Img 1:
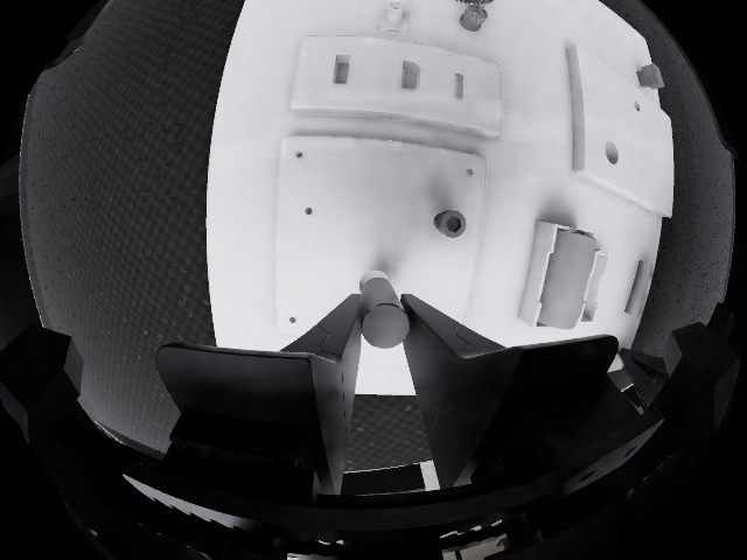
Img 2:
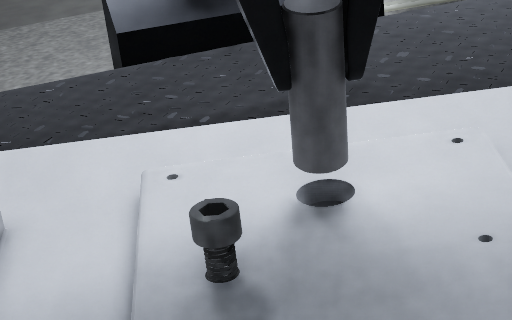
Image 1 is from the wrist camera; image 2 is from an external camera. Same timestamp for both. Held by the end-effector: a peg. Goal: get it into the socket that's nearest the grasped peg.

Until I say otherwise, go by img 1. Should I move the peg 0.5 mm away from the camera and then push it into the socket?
No. That move goes the wrong way. Swing the peg's back end 5 degrees away from the camera, pivoting on its leading end. Shift the peg 0.5 mm towards the camera. Then guide it straight in.
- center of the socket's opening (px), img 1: [375, 285]
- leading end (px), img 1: [377, 292]
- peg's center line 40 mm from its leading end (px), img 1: [383, 318]
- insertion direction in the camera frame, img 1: [-0.05, -0.27, 0.96]
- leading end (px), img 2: [320, 160]
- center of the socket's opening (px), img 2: [325, 192]
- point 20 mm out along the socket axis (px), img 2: [319, 130]
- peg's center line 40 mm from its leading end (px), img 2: [313, 33]
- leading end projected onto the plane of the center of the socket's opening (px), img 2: [323, 191]
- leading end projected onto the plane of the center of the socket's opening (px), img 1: [376, 286]
